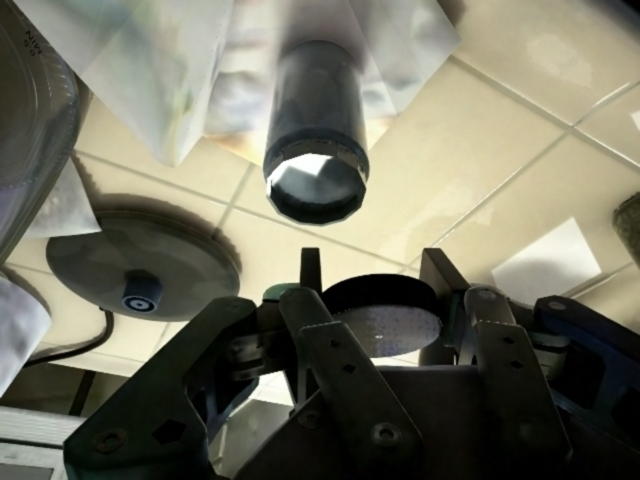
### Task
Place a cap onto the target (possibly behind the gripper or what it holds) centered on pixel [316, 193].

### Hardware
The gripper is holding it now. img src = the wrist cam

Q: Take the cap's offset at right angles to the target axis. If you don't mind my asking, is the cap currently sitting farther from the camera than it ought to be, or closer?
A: farther
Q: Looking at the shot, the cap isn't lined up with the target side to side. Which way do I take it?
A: Left
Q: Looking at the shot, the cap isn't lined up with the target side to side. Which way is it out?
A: Right
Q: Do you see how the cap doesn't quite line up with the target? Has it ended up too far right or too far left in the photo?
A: It's ended up too far right.
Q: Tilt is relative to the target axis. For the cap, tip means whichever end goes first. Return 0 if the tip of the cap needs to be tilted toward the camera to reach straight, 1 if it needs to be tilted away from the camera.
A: 1
